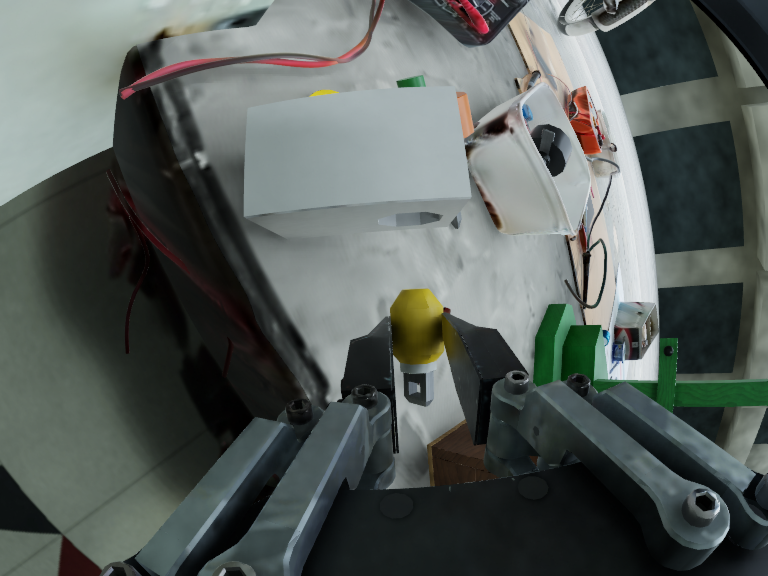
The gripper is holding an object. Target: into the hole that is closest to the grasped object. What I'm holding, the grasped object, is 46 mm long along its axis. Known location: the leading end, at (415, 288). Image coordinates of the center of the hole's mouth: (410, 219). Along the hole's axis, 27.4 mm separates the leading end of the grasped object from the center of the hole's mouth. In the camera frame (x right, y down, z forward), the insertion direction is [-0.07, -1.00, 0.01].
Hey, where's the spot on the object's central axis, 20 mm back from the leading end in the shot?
(417, 340)
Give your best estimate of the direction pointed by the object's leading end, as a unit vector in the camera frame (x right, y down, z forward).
[-0.04, -1.00, -0.01]
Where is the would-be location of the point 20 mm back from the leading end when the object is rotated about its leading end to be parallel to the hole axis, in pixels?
(418, 340)
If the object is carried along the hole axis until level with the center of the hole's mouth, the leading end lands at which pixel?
(409, 218)
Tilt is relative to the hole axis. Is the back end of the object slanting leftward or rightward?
It slants leftward.
